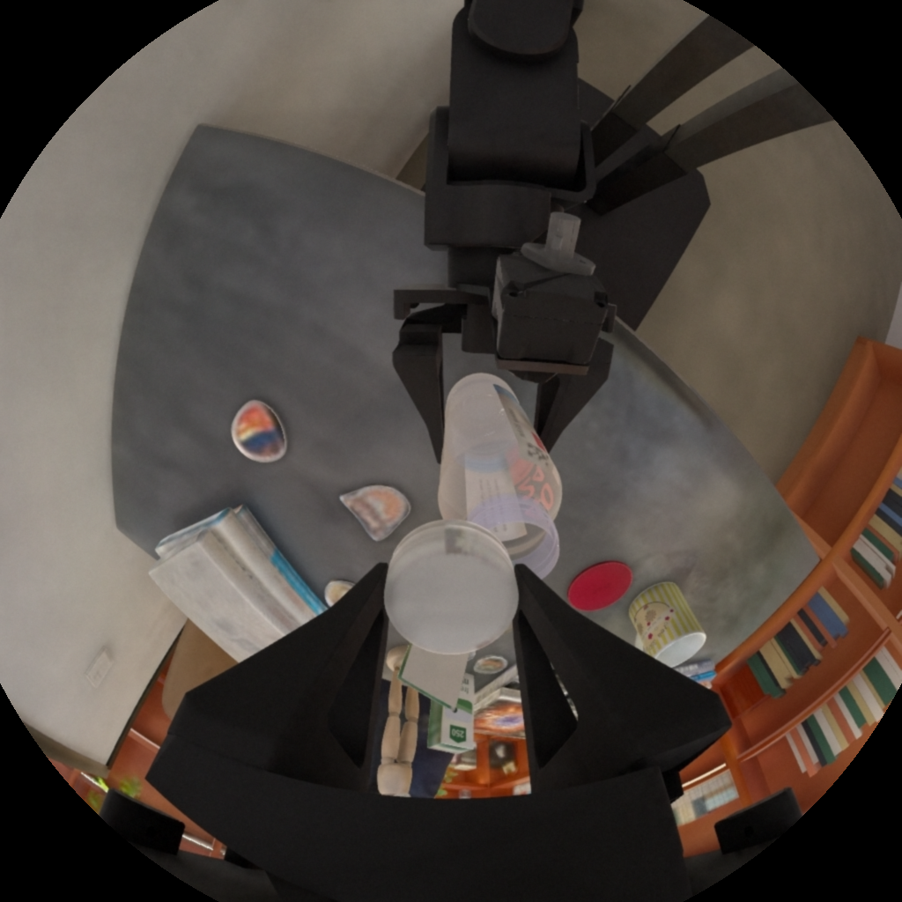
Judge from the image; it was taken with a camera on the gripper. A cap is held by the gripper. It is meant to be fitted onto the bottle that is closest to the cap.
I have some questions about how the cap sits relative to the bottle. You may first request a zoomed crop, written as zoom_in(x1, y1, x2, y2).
zoom_in(170, 380, 580, 790)
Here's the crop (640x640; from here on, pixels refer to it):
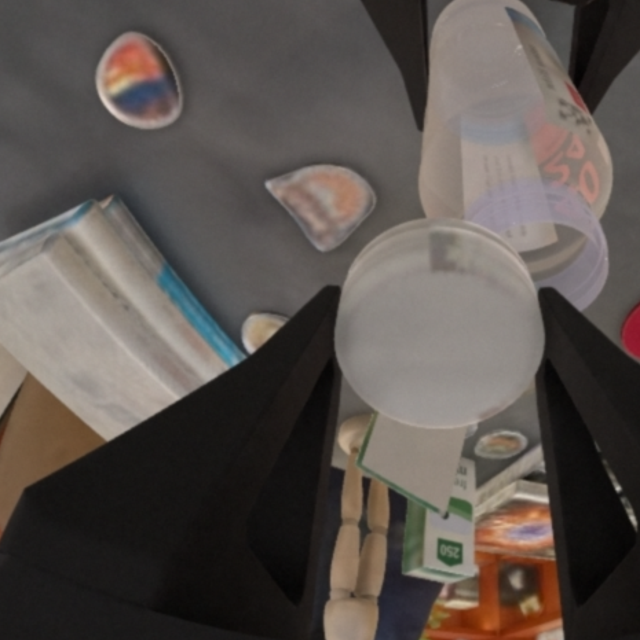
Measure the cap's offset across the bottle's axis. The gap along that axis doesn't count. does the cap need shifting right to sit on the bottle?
yes
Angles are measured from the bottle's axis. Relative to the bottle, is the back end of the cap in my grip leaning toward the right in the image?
Yes
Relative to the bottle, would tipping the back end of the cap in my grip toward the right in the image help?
No
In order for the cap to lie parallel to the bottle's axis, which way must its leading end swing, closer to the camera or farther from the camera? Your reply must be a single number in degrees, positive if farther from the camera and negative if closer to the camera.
-17
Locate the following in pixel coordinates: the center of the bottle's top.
(536, 279)
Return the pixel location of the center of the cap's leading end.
(438, 305)
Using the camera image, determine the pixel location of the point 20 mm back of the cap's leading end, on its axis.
(439, 352)
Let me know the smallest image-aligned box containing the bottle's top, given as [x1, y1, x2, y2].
[460, 218, 608, 329]
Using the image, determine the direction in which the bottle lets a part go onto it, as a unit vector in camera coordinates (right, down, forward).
[0.02, -0.41, 0.91]
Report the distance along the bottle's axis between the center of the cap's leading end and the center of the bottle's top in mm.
8.0 mm
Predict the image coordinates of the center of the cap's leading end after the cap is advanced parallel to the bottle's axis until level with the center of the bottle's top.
(439, 281)
